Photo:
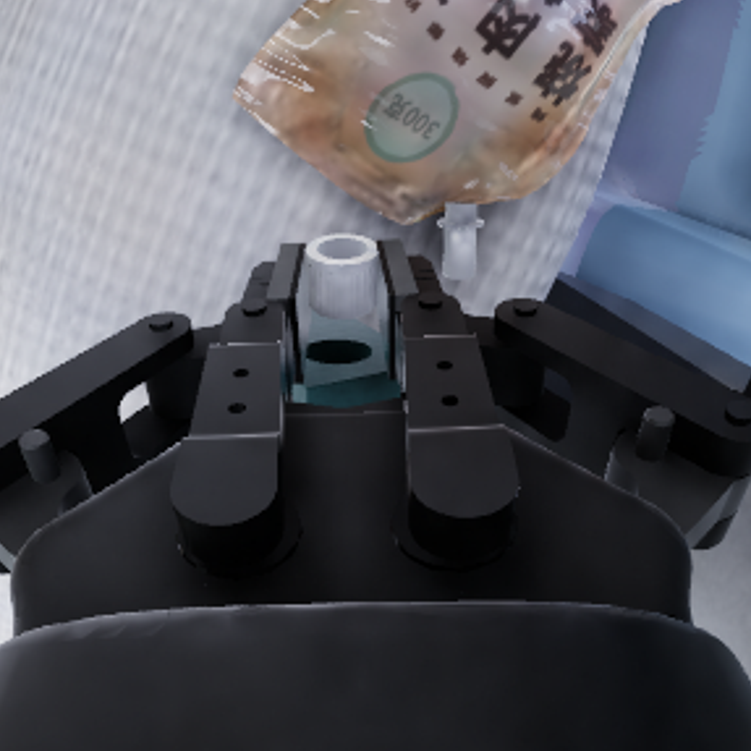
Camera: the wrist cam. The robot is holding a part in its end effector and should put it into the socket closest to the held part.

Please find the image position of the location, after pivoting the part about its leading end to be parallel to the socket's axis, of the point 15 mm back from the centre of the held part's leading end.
[343, 249]
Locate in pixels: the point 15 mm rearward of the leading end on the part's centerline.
[342, 253]
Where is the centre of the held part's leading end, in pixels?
[343, 303]
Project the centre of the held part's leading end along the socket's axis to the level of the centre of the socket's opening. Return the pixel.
[342, 351]
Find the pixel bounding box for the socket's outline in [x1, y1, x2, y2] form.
[301, 339, 372, 364]
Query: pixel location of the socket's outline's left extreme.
[301, 350]
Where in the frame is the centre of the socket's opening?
[336, 351]
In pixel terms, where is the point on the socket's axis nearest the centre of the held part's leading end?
[337, 302]
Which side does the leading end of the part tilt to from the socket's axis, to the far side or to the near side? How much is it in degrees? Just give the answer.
Far side, 14°
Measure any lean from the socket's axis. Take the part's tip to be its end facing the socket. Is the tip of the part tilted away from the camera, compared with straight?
Yes
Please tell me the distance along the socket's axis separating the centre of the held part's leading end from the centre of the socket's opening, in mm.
14.2 mm
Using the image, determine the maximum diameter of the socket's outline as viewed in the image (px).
71 px
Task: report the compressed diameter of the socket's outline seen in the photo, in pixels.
25 px
